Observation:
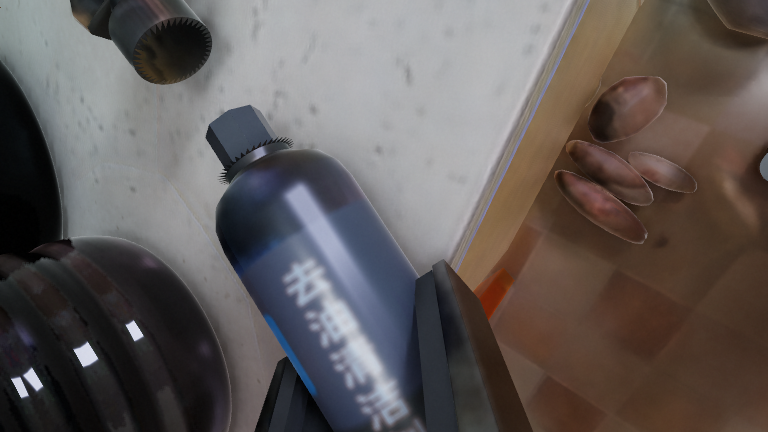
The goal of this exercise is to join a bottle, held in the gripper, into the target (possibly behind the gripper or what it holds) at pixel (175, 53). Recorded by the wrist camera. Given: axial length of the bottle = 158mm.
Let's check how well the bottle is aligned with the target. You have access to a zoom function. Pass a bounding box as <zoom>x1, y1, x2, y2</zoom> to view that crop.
<zoom>120, 10, 470, 360</zoom>
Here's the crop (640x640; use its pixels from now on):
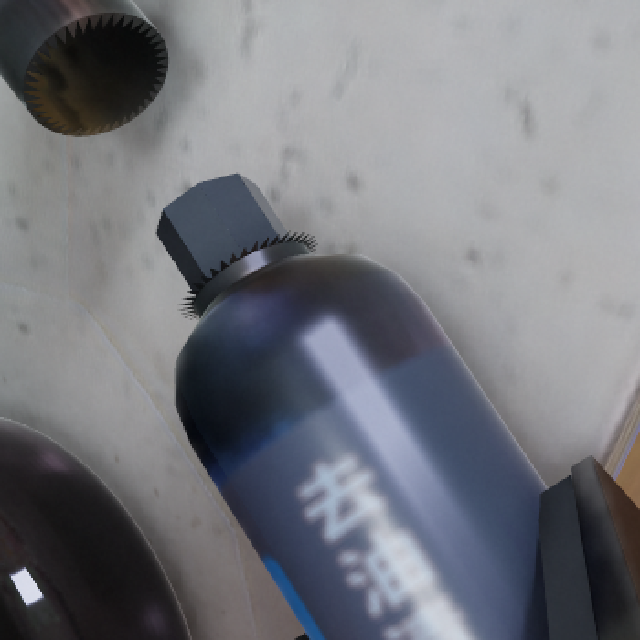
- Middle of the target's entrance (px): (101, 79)
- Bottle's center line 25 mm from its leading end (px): (276, 316)
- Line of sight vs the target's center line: 49°
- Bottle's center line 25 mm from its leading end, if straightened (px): (285, 304)
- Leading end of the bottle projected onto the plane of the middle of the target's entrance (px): (101, 78)

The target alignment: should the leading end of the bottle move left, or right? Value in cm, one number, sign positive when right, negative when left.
-0.02

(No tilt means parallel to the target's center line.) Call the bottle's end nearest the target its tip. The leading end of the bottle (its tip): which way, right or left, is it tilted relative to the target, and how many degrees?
Right, 6°

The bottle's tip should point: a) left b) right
a

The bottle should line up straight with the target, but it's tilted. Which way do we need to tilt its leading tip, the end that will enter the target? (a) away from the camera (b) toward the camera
a

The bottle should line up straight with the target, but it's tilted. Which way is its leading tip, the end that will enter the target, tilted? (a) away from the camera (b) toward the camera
b
